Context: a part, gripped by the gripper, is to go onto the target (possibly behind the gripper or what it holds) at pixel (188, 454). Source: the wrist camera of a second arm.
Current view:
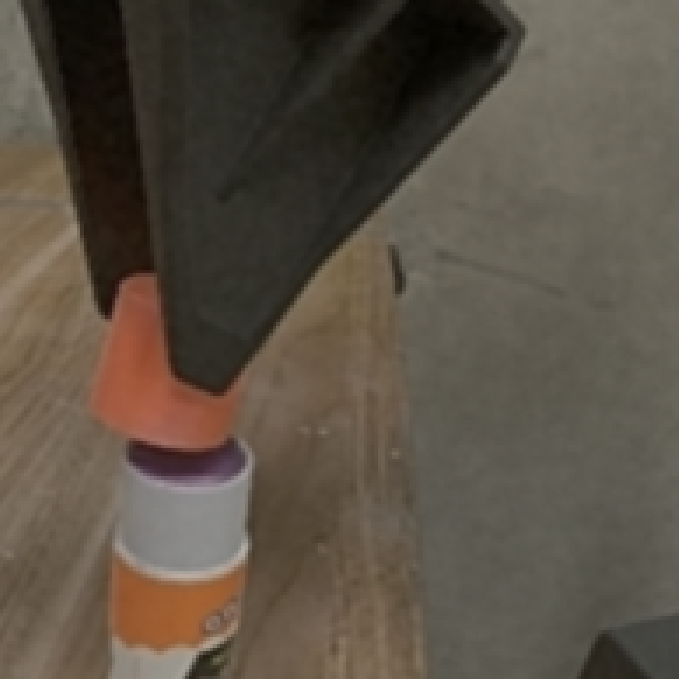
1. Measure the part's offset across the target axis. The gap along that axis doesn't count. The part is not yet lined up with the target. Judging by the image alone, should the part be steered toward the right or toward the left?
Toward the right

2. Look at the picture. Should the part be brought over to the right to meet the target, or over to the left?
right

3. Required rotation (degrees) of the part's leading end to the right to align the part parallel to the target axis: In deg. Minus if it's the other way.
11.2

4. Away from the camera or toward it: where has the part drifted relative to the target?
Away from it

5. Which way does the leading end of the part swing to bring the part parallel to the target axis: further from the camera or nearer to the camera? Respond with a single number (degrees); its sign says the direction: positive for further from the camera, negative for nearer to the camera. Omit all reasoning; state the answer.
6.2

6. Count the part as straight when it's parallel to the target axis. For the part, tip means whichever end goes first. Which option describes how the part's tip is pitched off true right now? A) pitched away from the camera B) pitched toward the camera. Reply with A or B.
B

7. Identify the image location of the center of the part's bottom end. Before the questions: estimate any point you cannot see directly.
[159, 417]

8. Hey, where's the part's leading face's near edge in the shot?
[158, 446]

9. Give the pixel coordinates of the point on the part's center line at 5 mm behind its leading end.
[166, 393]

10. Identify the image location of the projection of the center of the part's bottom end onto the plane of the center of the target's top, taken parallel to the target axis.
[158, 439]

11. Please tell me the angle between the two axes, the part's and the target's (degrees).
12.8°
